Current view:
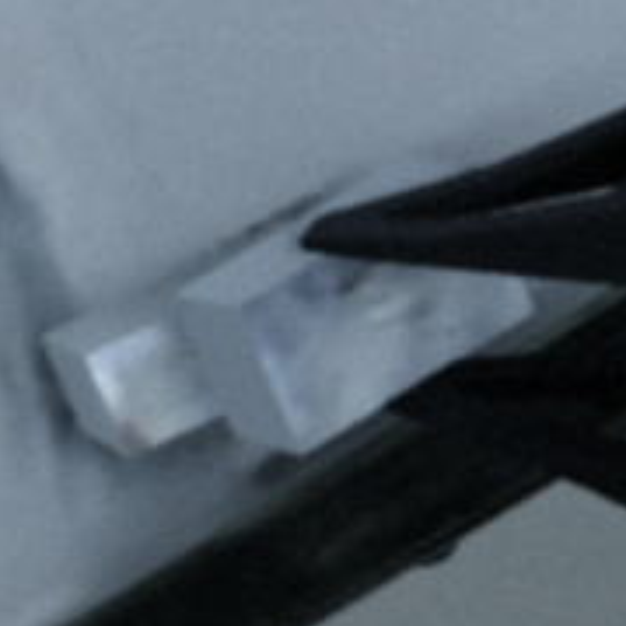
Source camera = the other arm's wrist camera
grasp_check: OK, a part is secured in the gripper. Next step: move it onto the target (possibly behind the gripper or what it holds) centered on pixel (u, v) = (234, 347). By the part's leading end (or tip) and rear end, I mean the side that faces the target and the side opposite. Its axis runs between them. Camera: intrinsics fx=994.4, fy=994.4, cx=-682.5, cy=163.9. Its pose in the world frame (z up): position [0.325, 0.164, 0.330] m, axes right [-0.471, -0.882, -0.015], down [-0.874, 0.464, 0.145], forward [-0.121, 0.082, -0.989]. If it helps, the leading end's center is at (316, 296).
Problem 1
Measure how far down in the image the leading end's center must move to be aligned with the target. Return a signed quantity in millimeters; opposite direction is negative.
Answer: 20.6

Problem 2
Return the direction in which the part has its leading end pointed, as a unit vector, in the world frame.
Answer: [-0.01, 0.15, -0.99]

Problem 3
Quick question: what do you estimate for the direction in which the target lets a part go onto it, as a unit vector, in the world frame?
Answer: [0.00, 0.00, -1.00]

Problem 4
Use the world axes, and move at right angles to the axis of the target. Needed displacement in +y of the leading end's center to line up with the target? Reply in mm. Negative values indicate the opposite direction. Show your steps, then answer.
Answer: Move down in the image ≈ 20.6 mm, along [-0.70, 0.72, 0.00]
Move away from the camera ≈ -7.3 mm, along [-0.72, -0.70, 0.00]
y: 20.6 × 0.72 + -7.3 × -0.7 = 19.9 mm
Final answer: 19.9

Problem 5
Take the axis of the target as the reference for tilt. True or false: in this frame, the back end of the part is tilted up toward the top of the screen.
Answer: True

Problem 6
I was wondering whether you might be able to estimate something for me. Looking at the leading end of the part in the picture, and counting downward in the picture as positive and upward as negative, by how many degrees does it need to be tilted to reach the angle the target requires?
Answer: -7°

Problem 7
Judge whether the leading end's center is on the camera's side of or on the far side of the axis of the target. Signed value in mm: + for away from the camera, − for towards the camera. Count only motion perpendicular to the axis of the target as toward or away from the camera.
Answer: 7.3

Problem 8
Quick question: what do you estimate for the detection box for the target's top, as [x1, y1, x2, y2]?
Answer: [83, 231, 387, 459]

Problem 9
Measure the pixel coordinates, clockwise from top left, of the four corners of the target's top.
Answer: (83, 356), (344, 231), (387, 339), (128, 459)

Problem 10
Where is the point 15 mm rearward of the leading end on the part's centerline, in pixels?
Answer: (379, 307)

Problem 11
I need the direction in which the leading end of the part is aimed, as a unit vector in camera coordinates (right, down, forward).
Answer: [-0.11, -0.06, 0.99]

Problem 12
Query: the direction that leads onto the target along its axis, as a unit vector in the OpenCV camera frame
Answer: [0.02, -0.15, 0.99]

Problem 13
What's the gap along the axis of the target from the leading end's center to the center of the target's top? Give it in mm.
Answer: 7.7 mm

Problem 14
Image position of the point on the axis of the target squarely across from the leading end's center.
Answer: (259, 356)

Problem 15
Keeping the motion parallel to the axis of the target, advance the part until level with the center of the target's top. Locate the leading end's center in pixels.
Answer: (289, 289)

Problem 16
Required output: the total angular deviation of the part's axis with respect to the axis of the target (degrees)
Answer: 9°

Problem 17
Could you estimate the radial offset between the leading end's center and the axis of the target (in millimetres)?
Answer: 21.8 mm
